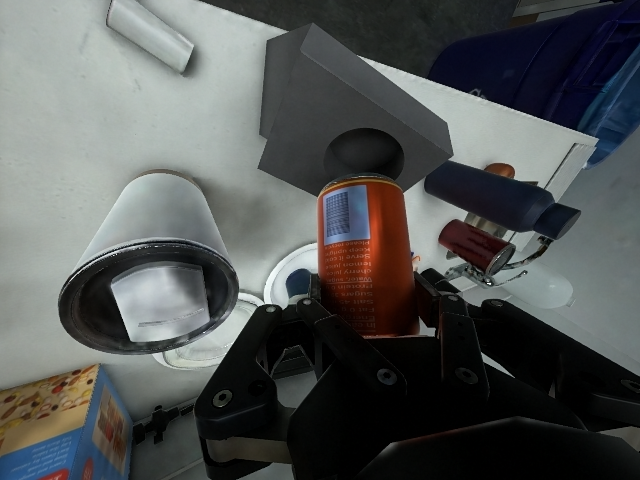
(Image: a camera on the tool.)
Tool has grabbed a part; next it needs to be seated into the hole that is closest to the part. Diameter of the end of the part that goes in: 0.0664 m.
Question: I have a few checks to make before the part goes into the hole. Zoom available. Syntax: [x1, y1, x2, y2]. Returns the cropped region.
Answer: [190, 20, 560, 390]
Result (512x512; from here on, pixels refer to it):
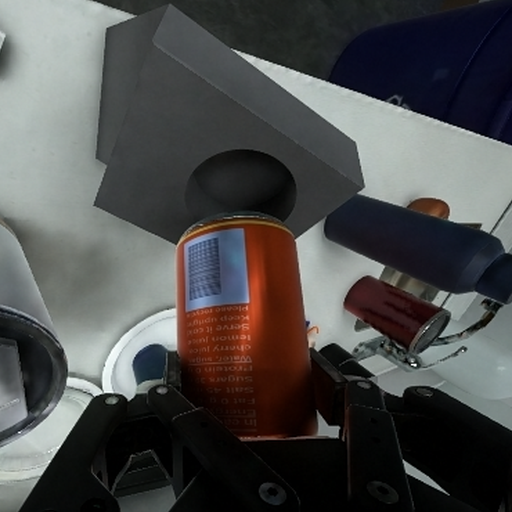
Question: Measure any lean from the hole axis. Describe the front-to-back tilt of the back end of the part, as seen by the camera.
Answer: Leaning away from the camera
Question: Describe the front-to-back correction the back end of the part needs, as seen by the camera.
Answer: Leaning toward the camera
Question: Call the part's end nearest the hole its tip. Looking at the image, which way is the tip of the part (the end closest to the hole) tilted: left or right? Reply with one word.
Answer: left
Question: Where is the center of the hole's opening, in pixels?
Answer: [238, 200]
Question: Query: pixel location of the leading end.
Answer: [232, 234]
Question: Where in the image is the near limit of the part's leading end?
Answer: [237, 208]
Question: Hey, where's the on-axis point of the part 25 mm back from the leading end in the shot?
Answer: [235, 276]
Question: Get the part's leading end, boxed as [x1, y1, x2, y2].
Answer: [185, 208, 282, 254]
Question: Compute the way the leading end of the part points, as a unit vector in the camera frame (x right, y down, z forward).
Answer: [-0.01, -0.97, 0.25]
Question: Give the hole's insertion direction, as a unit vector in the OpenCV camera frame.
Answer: [0.16, -0.85, 0.50]
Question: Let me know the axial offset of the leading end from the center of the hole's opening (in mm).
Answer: 29 mm
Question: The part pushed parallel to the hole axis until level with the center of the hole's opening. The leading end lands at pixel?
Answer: [236, 200]
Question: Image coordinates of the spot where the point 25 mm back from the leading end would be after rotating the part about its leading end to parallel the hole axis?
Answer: [228, 269]
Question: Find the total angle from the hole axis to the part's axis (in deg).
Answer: 19 deg
